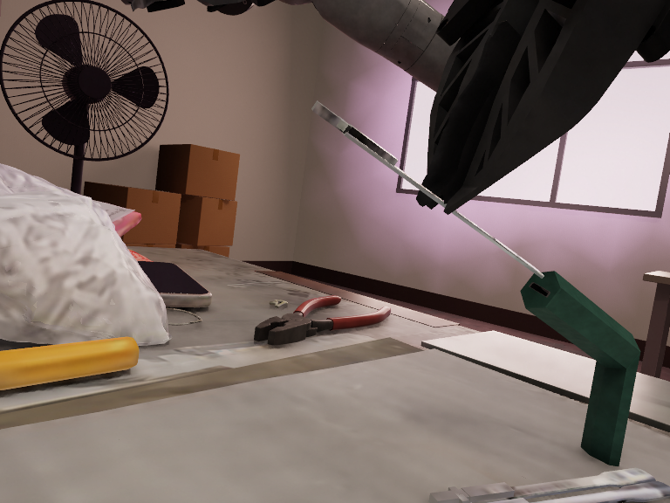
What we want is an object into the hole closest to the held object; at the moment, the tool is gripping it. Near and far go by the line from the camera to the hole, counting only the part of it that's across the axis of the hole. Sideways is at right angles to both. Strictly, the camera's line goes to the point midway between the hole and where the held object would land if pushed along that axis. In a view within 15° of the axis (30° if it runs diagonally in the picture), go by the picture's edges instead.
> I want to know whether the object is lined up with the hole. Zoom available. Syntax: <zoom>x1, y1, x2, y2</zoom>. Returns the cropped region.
<zoom>470, 210, 570, 310</zoom>
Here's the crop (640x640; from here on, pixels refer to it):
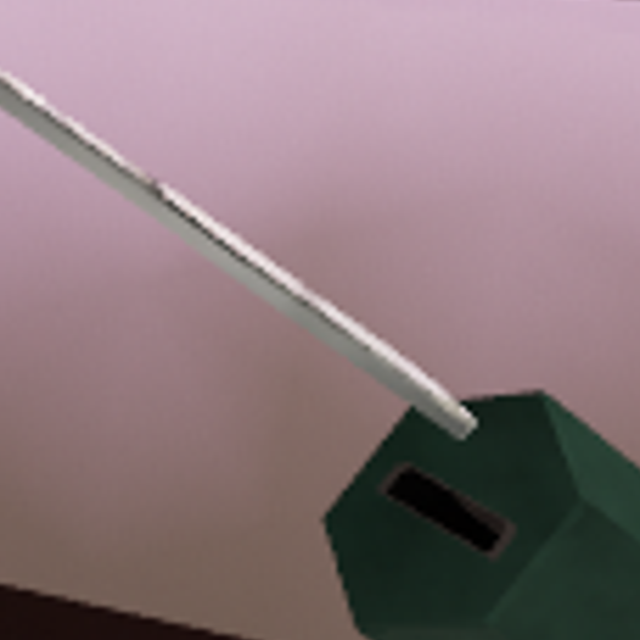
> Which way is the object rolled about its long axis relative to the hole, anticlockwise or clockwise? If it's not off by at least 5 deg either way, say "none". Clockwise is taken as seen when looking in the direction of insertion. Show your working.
Across its leading end, its midline runs from (440, 418) to (456, 401)
Matched to the hole, that would run from (441, 419) to (454, 400)
So it's rolled about 10° clockwise
So: clockwise
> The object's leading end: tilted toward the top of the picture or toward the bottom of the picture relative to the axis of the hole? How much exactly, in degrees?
up, 2 deg
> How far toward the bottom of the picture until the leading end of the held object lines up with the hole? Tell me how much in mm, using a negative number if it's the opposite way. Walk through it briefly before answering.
Leading end at (448, 410), hole at (446, 508)
Gap along the axis ≈ 3.1 mm
Pushed straight in, it lands at (483, 437)
Its miss has a component of 78.6 px toward the top of the picture
Scale that way ≈ 19.12 px/mm
Offset = 78.6 / 19.12 = 4.1 mm
So: 4.1
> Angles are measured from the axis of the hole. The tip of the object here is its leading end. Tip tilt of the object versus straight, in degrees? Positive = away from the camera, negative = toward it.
-3°
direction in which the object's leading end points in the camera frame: [0.80, 0.49, 0.34]
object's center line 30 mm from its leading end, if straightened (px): (79, 118)
